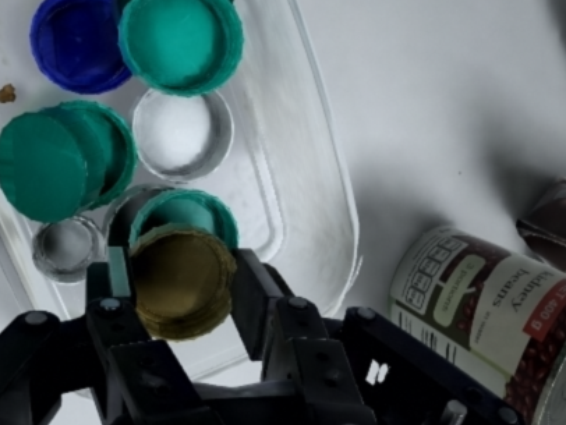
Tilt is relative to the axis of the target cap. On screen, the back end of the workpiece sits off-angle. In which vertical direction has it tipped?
Down
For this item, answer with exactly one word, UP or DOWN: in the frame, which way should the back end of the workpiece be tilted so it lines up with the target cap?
UP
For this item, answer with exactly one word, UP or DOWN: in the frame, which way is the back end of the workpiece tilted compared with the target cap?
DOWN
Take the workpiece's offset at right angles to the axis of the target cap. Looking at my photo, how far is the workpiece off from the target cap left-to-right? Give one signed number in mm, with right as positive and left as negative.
-6.5 mm
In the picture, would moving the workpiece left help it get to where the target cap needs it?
No
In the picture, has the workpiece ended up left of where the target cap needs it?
Yes
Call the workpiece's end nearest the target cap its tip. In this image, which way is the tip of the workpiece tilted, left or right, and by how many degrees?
Right, 7 degrees
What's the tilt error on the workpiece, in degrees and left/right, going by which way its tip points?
7° right
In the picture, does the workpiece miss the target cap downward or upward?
It misses downward in the picture.
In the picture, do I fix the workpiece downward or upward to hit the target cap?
Fix it upward in the picture.
